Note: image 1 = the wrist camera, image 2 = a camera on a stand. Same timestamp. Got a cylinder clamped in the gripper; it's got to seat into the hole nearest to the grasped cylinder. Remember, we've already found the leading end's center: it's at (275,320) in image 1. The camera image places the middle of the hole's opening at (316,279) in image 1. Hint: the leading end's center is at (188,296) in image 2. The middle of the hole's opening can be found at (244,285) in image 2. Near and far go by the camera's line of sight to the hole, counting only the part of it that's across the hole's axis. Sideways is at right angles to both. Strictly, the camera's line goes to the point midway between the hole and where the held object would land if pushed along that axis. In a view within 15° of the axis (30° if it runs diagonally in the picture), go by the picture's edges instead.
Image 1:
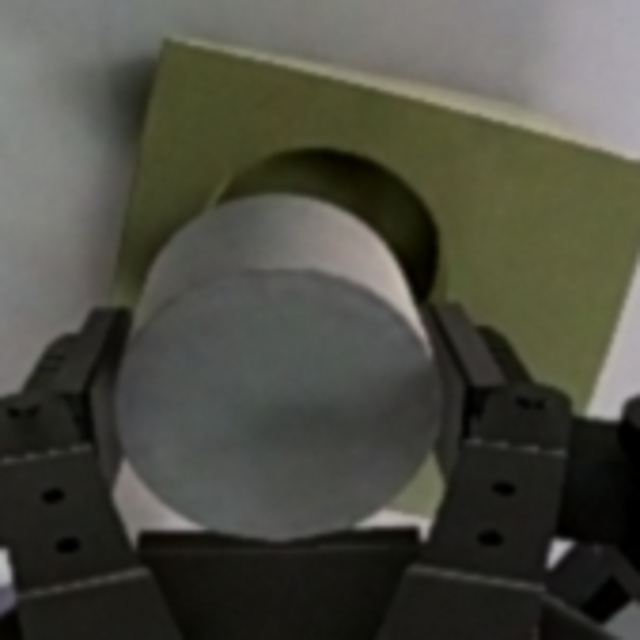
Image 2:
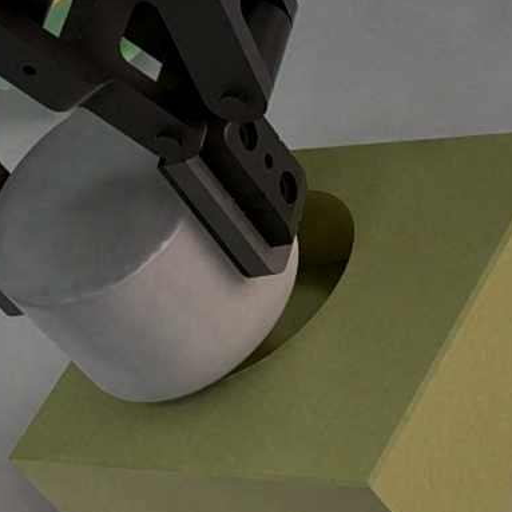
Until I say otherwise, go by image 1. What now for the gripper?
Tilt the cylinder's rear end 8° to the left and 6° toward the viewer, pivoting on its leading end. Shift the cylinder 6 mm to the right and 9 mm toward the viewer. Then guide it straight in.
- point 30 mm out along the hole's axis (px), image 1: (306,324)
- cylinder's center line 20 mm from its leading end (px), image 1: (276,369)
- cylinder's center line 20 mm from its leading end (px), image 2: (138,241)
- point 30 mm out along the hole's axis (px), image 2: (163,189)
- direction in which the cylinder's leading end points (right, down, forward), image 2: [0.53, 0.56, 0.63]
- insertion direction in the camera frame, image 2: [0.58, 0.66, 0.48]
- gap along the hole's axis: 7 mm
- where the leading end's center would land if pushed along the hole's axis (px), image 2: (206,316)
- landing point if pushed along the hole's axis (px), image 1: (278,311)
